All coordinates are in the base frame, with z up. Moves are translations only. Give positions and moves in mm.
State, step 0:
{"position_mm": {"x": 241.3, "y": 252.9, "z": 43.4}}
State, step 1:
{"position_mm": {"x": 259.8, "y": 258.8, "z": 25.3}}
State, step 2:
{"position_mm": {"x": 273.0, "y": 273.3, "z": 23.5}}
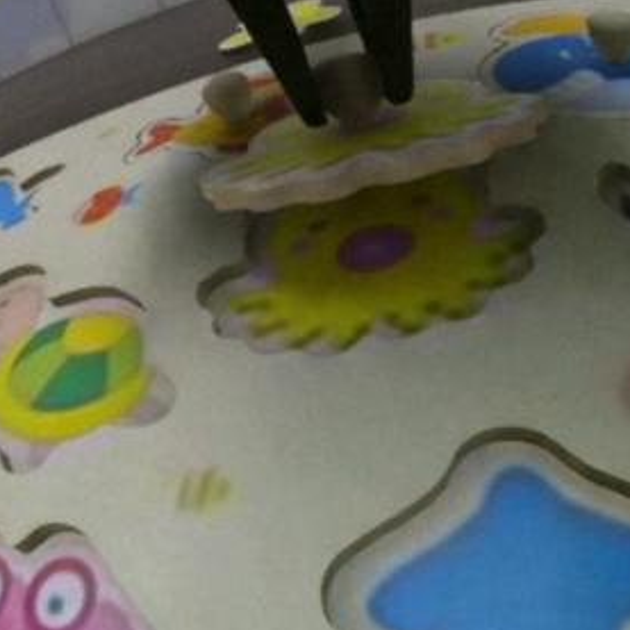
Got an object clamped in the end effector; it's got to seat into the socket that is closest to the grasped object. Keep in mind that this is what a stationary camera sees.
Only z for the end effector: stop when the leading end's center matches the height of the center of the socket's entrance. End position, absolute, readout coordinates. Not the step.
{"x": 273.0, "y": 273.3, "z": 12.2}
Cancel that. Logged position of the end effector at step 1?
{"x": 259.8, "y": 258.8, "z": 25.3}
